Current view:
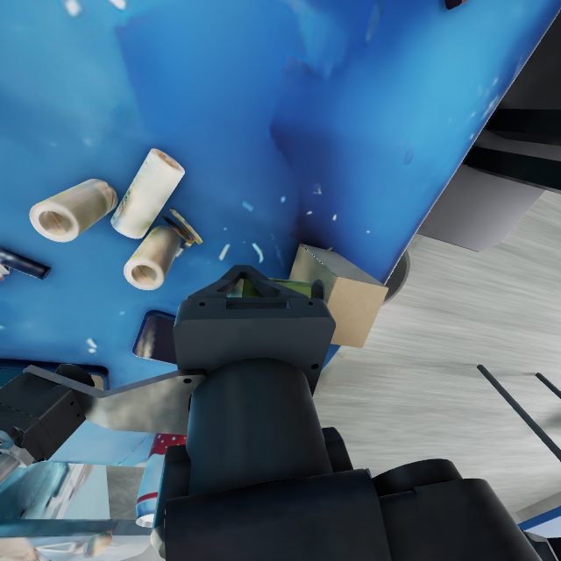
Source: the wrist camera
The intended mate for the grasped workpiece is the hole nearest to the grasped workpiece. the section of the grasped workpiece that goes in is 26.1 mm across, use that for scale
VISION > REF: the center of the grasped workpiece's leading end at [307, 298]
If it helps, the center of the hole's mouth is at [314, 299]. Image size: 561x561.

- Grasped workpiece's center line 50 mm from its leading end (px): [243, 292]
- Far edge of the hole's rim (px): [308, 298]
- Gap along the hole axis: 3 mm
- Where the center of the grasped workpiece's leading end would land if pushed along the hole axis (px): [311, 299]
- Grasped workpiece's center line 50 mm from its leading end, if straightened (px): [245, 286]

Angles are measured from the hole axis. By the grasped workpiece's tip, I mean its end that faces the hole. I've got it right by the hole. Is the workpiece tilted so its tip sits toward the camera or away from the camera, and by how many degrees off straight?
Tip toward the camera, 13°

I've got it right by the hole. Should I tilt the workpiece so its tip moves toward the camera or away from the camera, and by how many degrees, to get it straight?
Tip away from the camera, 13°

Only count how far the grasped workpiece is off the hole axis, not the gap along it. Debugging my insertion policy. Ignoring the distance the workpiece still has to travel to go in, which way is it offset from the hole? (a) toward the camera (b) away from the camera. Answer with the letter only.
b

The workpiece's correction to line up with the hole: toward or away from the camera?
Toward

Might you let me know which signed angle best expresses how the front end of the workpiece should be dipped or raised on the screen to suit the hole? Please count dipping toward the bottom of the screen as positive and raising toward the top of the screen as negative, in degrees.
+5°
